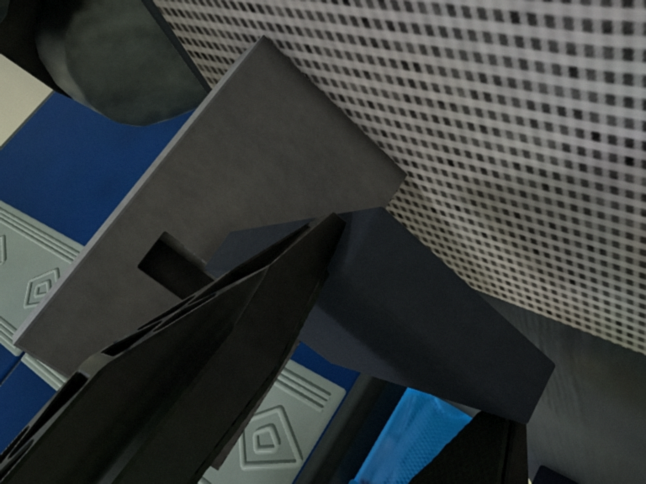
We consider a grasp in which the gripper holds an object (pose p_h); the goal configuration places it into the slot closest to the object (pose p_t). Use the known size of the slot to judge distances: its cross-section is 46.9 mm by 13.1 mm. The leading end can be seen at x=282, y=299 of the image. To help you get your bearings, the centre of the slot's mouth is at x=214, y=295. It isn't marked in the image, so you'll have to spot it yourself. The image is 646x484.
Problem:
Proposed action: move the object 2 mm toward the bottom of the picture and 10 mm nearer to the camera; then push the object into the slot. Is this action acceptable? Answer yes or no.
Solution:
Yes. It's already straight, so go ahead.
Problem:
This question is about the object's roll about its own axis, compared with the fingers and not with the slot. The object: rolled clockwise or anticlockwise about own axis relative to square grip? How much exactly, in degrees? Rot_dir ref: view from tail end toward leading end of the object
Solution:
Anticlockwise, 6°
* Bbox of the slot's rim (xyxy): [136, 230, 283, 356]
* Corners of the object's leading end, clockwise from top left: x=229, y=230, x=353, y=327, x=331, y=363, x=202, y=268
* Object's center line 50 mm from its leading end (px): x=383, y=315
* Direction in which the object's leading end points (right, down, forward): [-0.45, 0.02, 0.89]
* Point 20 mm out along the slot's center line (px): x=236, y=299
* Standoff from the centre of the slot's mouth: 27 mm
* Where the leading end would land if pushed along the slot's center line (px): x=247, y=295
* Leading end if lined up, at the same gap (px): x=245, y=300
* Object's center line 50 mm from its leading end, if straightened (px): x=385, y=313
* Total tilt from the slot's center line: 1°
